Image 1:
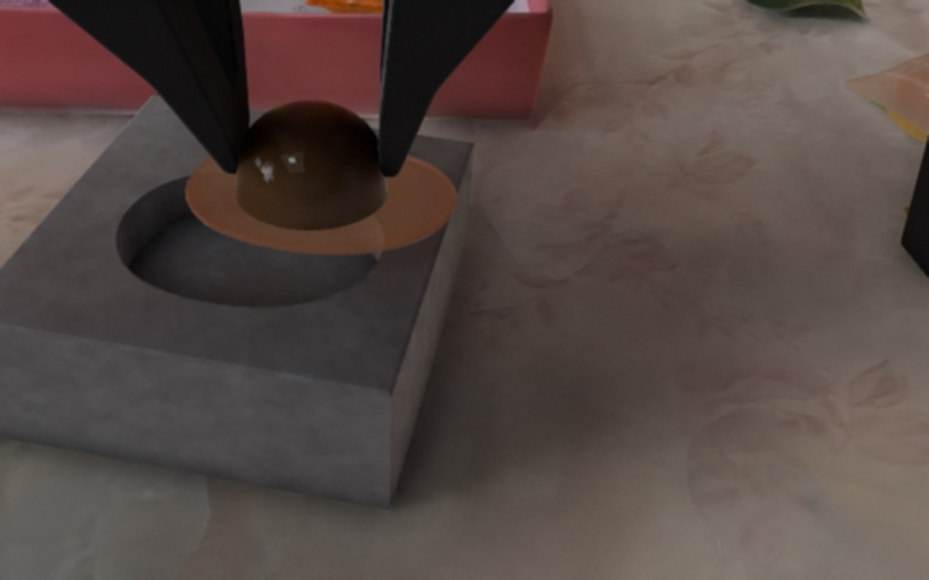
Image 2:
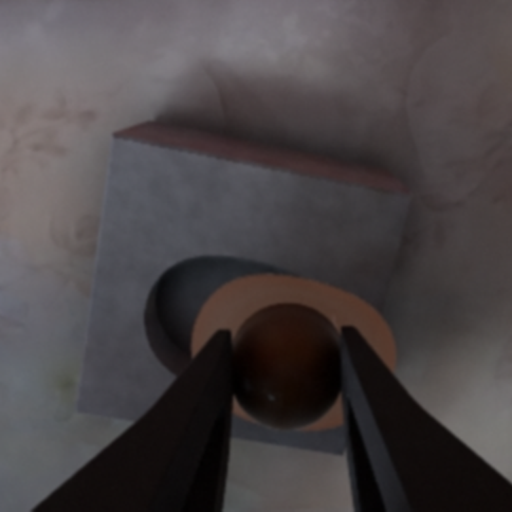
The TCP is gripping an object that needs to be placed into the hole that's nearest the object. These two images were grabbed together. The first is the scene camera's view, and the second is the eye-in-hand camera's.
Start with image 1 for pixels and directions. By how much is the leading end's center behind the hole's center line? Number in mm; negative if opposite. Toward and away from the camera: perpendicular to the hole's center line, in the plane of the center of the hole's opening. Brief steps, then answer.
Image 1: leading end at (323, 191), hole at (252, 232)
Image 2: leading end at (294, 349), hole at (241, 326)
Let g be the gap along the axis, d the offset away from image 1's camera, and s the offset to the right in image 1
s ≈ 13.7 mm
In image 1 it looks 6.3 mm out along the axis: 0.79 g + 0.61 d - 0.03 s = 6.3
In image 2 it looks 3.3 mm out along the axis: 0.51 g - 0.81 d - 0.3 s = 3.3
Solving: g = 10.5 mm, d = -2.6 mm
So: -2.6
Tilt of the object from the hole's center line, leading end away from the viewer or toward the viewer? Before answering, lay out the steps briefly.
If it were straight, the object would be seen about 55° from end-on
It's seen about 59° from end-on
Its back end leans 59 - 55 = 4° away from the viewer, so its leading end points toward the viewer
So: Toward
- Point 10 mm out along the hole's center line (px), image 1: (247, 189)
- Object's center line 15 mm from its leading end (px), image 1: (320, 117)
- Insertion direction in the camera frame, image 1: [-0.06, 0.75, 0.66]
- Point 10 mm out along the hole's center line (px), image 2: (237, 348)
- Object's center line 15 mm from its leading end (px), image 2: (295, 386)
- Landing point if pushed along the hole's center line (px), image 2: (294, 327)
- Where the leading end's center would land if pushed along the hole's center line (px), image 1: (325, 235)
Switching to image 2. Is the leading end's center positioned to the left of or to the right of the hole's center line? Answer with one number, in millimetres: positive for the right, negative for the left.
13.9
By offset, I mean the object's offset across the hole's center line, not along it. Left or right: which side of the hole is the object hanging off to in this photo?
right
